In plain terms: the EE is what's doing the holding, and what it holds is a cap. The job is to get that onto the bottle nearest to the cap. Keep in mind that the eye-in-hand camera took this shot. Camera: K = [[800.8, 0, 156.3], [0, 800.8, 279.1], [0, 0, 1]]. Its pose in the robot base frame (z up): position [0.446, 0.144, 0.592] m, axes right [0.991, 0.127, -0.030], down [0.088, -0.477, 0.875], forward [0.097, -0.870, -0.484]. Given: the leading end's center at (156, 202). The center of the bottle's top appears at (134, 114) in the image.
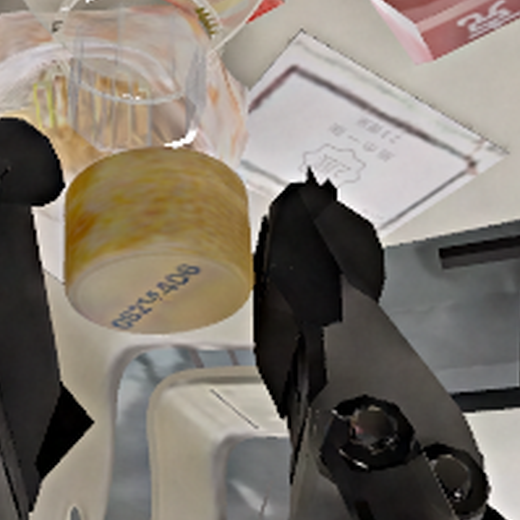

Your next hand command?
Tilt the cap's back end 3° left, pivoting on its leading end. Move the cap 4.2 mm left and 2.3 mm toward the camera. Then push it straight on.
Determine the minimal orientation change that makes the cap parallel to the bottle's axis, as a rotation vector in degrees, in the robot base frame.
[1, -3, 0]
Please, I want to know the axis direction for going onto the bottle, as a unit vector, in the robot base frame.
[0.00, 0.00, -1.00]
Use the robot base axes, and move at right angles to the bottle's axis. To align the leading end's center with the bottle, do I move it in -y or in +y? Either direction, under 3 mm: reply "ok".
ok
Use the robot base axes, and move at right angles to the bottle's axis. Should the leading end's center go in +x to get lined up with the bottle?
no
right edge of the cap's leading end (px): (246, 202)
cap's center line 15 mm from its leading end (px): (159, 284)
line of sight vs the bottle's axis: 50°
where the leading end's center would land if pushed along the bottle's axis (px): (159, 124)
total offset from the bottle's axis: 4.7 mm
